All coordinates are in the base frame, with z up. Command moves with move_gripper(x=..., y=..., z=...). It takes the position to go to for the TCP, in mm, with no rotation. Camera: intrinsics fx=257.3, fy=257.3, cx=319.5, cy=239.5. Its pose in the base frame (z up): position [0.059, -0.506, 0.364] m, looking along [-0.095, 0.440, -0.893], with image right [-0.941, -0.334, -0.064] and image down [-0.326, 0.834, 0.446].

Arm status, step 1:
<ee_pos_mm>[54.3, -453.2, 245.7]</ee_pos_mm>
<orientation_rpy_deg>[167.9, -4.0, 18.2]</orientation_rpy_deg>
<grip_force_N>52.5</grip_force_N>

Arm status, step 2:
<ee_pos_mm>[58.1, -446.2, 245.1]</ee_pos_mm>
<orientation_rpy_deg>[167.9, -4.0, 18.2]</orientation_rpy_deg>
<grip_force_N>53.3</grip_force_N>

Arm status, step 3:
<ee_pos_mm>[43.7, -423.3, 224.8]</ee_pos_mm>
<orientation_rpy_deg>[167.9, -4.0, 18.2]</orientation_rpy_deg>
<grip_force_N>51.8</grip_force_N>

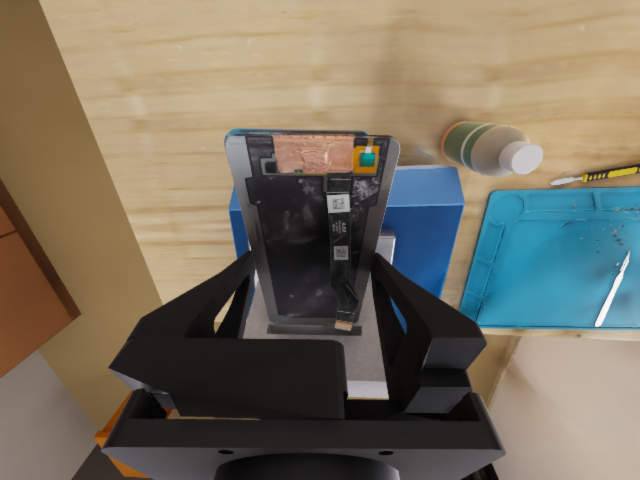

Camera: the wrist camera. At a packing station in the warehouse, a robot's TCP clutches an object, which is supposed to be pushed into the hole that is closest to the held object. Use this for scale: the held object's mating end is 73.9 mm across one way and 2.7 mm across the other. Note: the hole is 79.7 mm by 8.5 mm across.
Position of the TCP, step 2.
[58.1, -446.2, 245.1]
